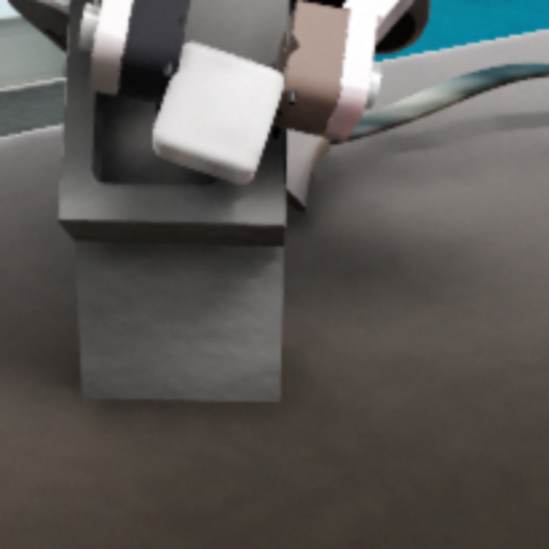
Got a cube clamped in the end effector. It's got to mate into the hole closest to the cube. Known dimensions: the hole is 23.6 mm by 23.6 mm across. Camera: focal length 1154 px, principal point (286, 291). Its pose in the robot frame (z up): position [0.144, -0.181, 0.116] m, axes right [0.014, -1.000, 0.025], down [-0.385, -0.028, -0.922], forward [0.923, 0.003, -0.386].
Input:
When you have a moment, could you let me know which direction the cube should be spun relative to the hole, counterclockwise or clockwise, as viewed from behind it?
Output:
Counterclockwise

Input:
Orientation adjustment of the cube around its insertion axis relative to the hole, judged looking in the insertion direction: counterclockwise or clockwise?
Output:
counterclockwise

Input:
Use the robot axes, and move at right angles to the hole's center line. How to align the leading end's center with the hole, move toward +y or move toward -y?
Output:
+y

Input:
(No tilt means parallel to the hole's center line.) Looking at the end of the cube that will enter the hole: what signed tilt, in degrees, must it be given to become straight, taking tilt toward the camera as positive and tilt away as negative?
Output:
8°

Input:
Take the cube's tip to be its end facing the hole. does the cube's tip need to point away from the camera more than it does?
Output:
no

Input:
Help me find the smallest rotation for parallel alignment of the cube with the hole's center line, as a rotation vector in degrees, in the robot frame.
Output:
[-2, 7, -4]

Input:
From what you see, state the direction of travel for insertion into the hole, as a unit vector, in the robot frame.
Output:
[0.85, 0.01, -0.52]

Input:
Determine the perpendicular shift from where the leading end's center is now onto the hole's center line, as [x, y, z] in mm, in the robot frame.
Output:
[0.5, 11.1, 1.1]

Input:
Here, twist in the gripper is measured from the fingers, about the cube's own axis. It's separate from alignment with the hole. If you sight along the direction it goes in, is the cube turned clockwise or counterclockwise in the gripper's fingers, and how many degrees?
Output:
Clockwise, 9 degrees

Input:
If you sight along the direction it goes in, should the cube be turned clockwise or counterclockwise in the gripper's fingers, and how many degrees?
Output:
Counterclockwise, 9 degrees

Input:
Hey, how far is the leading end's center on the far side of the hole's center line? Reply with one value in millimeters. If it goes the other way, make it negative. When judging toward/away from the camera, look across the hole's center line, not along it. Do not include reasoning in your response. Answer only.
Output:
-4.1

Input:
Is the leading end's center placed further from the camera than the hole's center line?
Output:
No

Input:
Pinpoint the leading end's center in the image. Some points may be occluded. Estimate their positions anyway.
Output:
(216, 125)

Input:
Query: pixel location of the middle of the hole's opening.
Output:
(157, 123)

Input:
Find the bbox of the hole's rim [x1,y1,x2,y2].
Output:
[91, 60, 222, 186]

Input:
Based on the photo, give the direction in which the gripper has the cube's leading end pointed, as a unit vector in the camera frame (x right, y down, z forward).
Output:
[-0.09, 0.04, 1.00]

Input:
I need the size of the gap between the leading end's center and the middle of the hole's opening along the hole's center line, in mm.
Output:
3.8 mm

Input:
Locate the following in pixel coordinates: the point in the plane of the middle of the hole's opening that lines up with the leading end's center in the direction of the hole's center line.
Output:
(216, 131)
